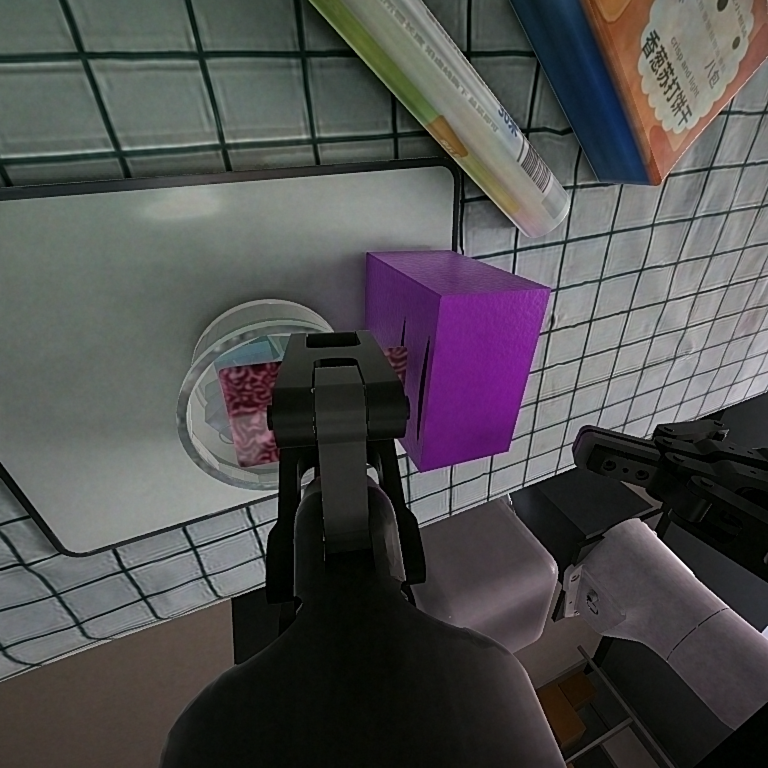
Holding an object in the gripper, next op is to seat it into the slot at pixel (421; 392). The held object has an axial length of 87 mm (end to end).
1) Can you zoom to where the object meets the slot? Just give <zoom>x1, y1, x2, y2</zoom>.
<zoom>190, 250, 510, 570</zoom>
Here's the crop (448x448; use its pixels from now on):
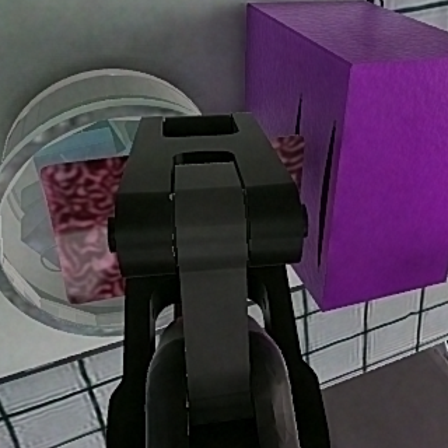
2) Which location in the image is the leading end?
(300, 201)
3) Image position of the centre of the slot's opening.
(324, 200)
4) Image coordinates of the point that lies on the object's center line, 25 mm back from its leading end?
(235, 211)
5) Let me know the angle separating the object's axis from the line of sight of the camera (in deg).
71
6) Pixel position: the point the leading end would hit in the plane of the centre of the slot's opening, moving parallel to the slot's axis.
(312, 200)
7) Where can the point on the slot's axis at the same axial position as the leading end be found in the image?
(311, 202)
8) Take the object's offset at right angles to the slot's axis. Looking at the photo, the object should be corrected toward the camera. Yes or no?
Yes
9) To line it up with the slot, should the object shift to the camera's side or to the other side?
the camera's side
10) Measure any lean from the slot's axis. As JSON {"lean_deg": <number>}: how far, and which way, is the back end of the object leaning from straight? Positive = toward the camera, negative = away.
{"lean_deg": -4}
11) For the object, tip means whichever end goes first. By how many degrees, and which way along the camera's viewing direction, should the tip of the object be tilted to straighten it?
4° away from the camera
